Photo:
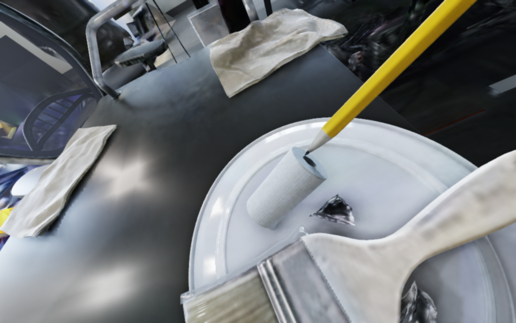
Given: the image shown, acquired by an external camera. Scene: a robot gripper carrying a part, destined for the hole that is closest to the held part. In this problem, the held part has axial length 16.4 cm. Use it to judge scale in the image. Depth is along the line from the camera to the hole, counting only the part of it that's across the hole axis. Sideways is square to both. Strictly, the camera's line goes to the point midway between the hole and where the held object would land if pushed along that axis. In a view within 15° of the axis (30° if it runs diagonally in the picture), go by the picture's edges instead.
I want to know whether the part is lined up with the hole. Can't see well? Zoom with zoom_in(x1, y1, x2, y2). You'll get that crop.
zoom_in(270, 80, 370, 180)
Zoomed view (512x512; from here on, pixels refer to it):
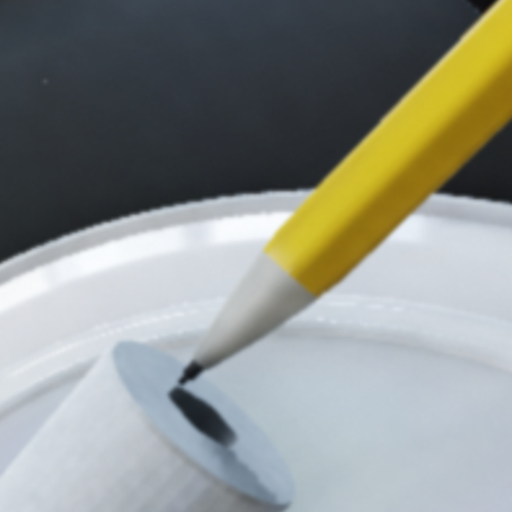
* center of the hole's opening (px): (204, 417)
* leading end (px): (180, 383)
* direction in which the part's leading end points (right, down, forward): [-0.59, 0.69, 0.41]
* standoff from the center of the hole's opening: 1 mm
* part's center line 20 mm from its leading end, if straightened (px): (342, 206)
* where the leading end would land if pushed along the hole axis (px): (174, 390)

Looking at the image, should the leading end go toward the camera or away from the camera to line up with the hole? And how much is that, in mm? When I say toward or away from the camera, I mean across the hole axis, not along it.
0 mm

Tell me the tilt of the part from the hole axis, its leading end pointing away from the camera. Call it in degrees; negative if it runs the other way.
-5.0

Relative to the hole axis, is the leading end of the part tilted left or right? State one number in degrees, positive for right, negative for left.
-2.5
